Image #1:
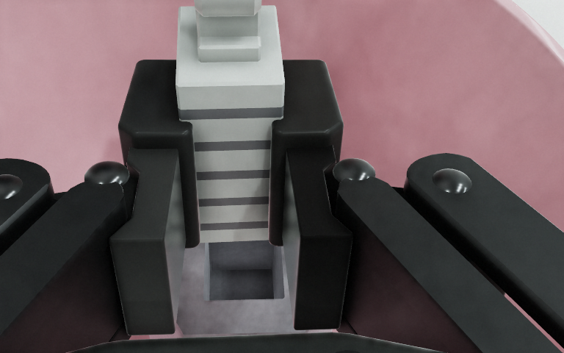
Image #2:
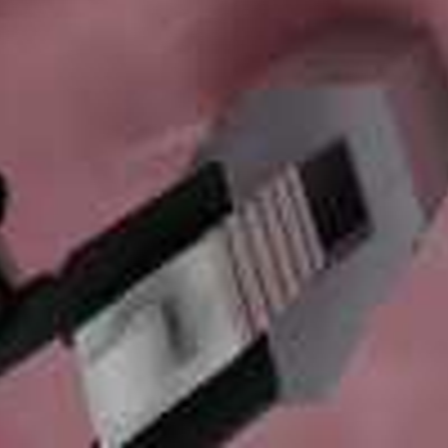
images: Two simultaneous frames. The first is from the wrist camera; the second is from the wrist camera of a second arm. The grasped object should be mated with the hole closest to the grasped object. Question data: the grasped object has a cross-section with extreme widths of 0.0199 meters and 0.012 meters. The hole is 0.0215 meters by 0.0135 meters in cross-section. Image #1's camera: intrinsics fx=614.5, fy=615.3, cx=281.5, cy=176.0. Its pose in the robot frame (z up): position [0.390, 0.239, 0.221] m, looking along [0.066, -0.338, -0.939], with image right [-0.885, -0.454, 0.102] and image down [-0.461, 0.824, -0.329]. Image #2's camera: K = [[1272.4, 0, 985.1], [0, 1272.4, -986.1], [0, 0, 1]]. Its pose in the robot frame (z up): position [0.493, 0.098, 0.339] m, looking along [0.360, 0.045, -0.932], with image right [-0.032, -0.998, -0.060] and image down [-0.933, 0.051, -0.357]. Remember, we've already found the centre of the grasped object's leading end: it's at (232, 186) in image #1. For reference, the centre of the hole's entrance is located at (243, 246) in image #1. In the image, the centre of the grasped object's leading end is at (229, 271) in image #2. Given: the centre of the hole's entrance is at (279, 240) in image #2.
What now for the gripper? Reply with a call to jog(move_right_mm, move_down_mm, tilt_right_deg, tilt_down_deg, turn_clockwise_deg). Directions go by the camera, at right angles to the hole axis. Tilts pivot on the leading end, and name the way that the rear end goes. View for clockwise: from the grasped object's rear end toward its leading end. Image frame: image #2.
jog(2.9, 0.3, 4, -1, 1)
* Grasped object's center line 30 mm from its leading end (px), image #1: (228, 27)
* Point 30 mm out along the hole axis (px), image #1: (245, 123)
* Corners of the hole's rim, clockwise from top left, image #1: (206, 200), (277, 199), (284, 298), (203, 300)
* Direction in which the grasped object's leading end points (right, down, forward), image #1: [-0.05, 0.61, 0.79]
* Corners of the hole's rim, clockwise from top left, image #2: (182, 245), (344, 132), (374, 235), (210, 357)
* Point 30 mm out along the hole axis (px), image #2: (235, 295)
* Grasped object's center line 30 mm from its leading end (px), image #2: (150, 349)
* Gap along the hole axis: 19.0 mm
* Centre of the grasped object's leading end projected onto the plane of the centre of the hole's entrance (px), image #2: (258, 238)
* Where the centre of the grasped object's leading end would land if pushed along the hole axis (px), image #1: (233, 257)
